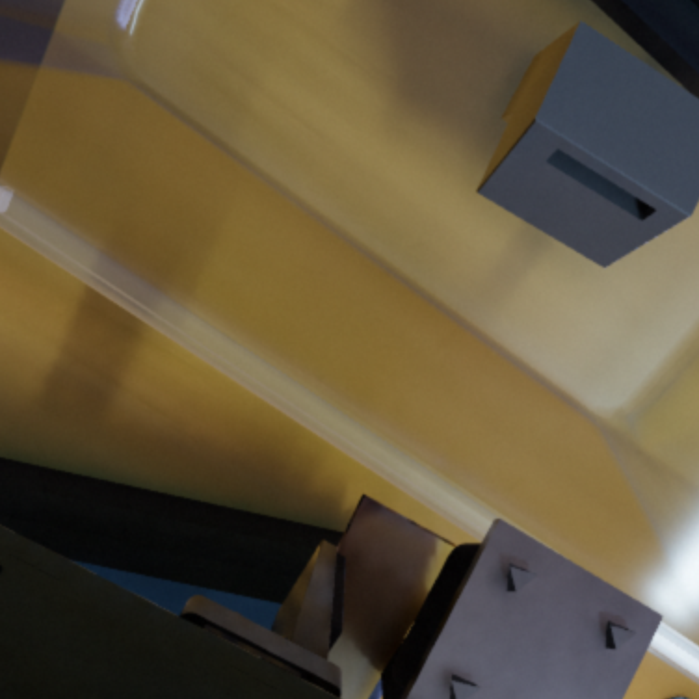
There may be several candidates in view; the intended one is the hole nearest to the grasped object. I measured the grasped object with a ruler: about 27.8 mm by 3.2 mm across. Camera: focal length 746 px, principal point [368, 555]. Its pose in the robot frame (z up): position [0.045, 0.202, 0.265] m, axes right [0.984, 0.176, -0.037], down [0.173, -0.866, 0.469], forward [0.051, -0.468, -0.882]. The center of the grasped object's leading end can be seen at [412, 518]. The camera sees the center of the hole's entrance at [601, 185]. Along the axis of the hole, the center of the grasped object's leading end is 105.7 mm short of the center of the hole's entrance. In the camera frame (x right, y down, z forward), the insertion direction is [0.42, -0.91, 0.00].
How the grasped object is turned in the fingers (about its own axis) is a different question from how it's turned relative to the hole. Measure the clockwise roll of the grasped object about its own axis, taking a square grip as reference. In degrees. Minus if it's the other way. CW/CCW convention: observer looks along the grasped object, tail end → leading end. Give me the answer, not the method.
2
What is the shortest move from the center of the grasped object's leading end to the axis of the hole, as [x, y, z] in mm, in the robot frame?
[9.4, -9.7, -13.5]
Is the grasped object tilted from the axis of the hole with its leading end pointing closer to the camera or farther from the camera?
closer
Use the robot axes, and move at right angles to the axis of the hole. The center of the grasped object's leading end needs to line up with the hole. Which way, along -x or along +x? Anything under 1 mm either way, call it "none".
+x
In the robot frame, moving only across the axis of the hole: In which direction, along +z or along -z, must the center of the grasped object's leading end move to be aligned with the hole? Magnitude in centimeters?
1.4 cm -z
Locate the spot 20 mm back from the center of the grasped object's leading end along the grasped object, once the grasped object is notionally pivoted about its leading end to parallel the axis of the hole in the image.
[378, 590]
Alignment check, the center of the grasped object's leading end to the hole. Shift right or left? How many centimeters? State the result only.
0.8 cm right
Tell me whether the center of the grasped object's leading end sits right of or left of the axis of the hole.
left
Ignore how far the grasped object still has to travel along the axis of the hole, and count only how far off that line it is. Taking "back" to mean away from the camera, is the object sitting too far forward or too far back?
too far forward
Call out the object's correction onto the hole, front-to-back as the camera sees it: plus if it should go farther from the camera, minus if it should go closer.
+17 mm
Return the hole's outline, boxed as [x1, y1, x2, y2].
[545, 148, 657, 220]
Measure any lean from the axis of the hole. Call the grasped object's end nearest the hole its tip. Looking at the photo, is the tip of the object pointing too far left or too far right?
It's pointing too far right.
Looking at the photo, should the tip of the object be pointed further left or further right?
It should be pointed further left.
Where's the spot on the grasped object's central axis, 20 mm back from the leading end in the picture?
[375, 586]
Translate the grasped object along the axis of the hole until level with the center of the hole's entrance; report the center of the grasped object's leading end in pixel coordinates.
[590, 137]
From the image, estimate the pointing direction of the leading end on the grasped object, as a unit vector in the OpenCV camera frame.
[0.45, -0.87, -0.19]
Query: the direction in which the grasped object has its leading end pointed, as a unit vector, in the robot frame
[0.29, 0.92, -0.25]
